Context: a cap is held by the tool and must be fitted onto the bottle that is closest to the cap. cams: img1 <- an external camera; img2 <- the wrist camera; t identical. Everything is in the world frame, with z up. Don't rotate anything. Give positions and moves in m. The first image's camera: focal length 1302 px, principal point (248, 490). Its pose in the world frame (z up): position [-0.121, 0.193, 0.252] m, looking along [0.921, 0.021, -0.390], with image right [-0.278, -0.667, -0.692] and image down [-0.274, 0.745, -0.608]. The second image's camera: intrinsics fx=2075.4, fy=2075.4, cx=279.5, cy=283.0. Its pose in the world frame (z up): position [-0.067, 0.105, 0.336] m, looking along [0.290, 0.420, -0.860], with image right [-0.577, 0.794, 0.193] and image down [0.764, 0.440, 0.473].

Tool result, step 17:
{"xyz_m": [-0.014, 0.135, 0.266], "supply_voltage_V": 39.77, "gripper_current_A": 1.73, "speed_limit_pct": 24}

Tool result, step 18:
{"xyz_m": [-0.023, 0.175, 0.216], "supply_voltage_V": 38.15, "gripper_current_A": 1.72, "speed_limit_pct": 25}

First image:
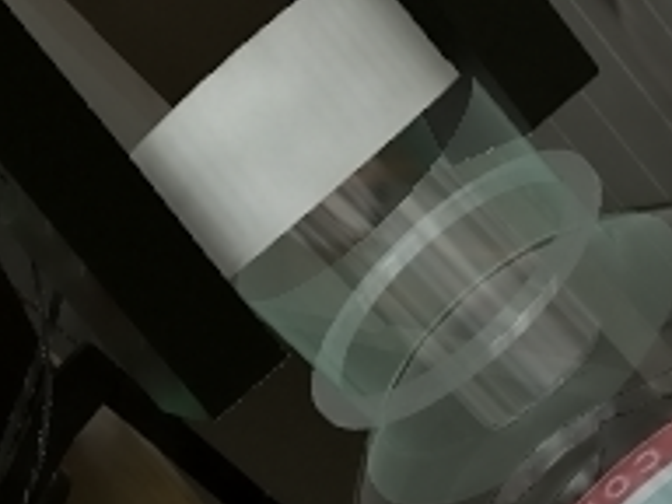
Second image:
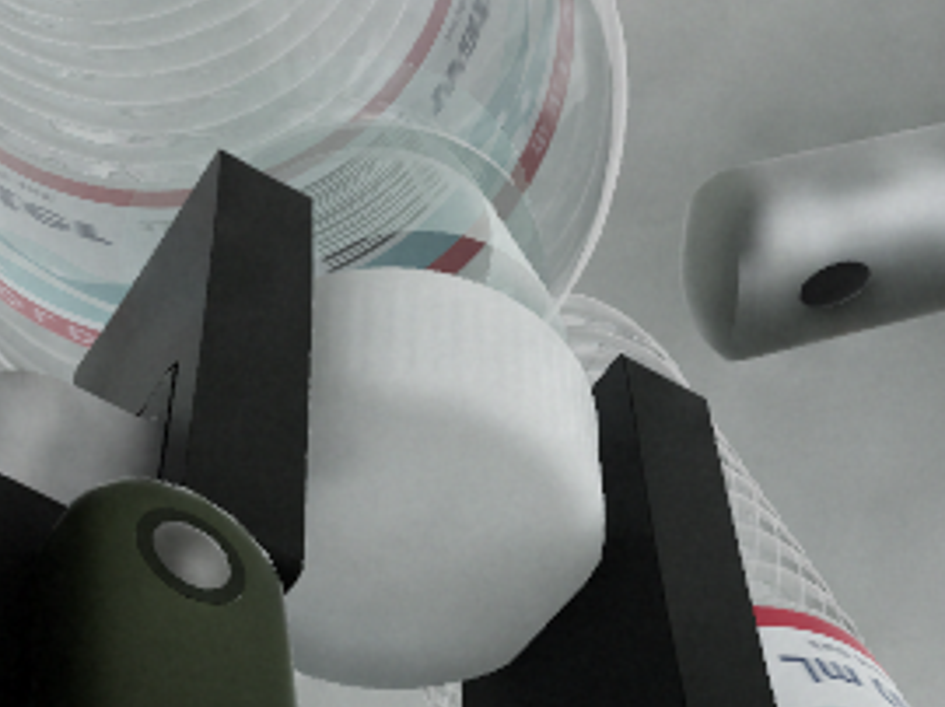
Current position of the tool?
[-0.023, 0.175, 0.216]

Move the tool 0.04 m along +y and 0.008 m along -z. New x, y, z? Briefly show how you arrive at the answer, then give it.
Now at [-0.023, 0.175, 0.216]
Move by [0.000, 0.040, -0.008]
x: -0.023 + 0.000 = -0.023
y: 0.175 + 0.040 = 0.215
z: 0.216 - 0.008 = 0.208
Answer: [-0.023, 0.215, 0.208]

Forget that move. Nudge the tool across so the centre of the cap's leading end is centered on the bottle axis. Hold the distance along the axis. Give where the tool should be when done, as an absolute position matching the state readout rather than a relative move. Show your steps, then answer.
Now at [-0.023, 0.175, 0.216]
Move by [-0.003, -0.002, 0.000]
x: -0.023 - 0.003 = -0.026
y: 0.175 - 0.002 = 0.173
z: 0.216 + 0.000 = 0.216
Answer: [-0.026, 0.173, 0.216]

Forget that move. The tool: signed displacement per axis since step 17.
[-0.009, 0.040, -0.050]
